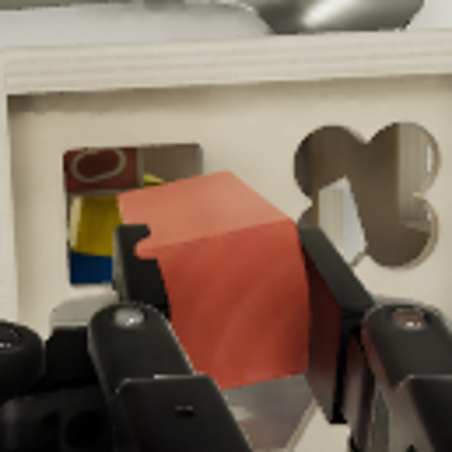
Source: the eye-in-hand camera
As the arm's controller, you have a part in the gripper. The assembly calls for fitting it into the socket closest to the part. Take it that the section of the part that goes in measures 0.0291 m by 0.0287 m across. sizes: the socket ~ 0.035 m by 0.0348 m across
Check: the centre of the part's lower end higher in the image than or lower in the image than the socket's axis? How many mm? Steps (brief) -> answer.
Leading end at [185, 237], socket at [135, 216]
Gap along the axis ≈ 2.3 mm
Pushed straight in, it lands at [183, 235]
Its miss has a component of 20.2 px toward the bottom of the picture
Scale that way ≈ 3.96 px/mm
Offset = 20.2 / 3.96 = 5.1 mm
Answer: lower, 5.1 mm
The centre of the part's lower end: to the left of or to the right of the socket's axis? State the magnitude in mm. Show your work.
Leading end at [185, 237], socket at [135, 216]
Gap along the axis ≈ 2.3 mm
Pushed straight in, it lands at [183, 235]
Its miss has a component of 48.1 px to the right
Scale that way ≈ 3.95 px/mm
Offset = 48.1 / 3.95 = 12.2 mm
Answer: right, 12.2 mm
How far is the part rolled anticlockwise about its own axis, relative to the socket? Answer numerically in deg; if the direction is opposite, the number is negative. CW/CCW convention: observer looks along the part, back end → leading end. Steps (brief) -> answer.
Across its leading end, its midline runs from [128, 250] to [242, 224]
Matched to the socket, that would run from [127, 239] to [243, 234]
So it's rolled about 11° anticlockwise
Answer: 11
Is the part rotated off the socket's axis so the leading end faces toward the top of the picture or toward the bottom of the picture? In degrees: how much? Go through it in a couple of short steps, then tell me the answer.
Leading end at [185, 237]
50 mm back along its center line: [220, 295]
If it were straight, that would be at [244, 282]
The difference has a component of 12.2 px toward the bottom of the picture
At about 5.17 px/mm, that's 12.2 / 5.17 = 2.4 mm
Its back end leans asin(2.4 / 50) = 3° that way, so its leading end points toward the top of the picture
Answer: up, 3 degrees
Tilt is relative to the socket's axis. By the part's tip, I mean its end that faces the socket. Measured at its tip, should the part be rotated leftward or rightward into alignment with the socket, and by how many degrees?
Leftward, 5°
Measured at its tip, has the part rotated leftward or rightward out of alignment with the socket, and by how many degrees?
Rightward, 5°
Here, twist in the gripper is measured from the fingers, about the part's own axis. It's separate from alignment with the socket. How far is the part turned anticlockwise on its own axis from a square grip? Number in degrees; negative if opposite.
13
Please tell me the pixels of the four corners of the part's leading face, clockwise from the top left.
[115, 194], [230, 167], [253, 279], [141, 304]
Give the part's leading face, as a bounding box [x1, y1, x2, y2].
[115, 167, 253, 304]
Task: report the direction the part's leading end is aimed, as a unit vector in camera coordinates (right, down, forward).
[-0.01, -0.16, 0.99]
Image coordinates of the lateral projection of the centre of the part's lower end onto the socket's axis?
[136, 217]
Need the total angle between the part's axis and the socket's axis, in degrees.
6 degrees
